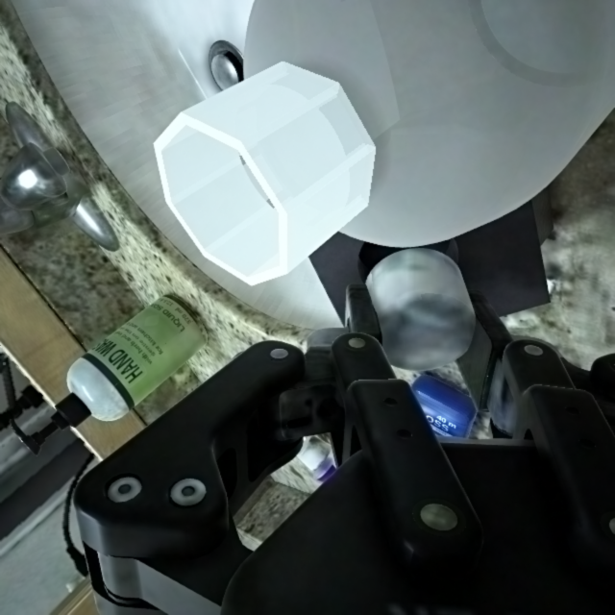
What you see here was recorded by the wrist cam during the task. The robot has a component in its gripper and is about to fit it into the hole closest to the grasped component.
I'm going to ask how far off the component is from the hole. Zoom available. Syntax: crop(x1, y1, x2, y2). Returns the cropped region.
crop(320, 140, 540, 360)
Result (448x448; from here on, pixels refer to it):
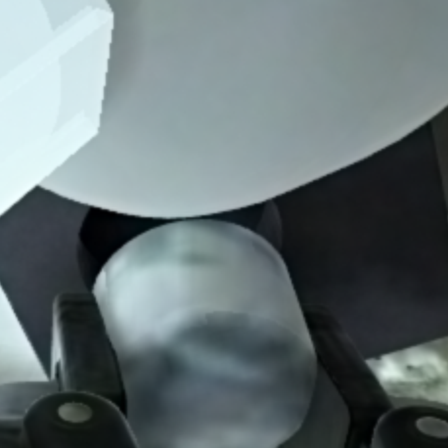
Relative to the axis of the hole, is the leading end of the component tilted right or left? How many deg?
0°
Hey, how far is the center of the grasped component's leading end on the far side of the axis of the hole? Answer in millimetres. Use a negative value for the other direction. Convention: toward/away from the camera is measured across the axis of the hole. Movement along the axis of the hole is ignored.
1.9
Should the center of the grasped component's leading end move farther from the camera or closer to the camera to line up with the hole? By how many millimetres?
closer, 1.9 mm
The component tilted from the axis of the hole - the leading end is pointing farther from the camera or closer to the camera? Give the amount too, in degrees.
closer, 1°
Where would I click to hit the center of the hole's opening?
[178, 247]
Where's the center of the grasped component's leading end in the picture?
[189, 302]
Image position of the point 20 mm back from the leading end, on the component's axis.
[208, 389]
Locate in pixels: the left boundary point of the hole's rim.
[79, 271]
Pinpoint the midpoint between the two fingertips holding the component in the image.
[185, 351]
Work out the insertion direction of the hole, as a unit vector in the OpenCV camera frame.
[0.03, -0.62, 0.78]
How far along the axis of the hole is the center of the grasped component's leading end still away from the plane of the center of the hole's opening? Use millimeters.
12.5 mm
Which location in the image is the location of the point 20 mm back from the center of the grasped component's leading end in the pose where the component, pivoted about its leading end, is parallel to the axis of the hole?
[208, 386]
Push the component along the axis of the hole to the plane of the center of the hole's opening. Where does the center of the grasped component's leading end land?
[179, 257]
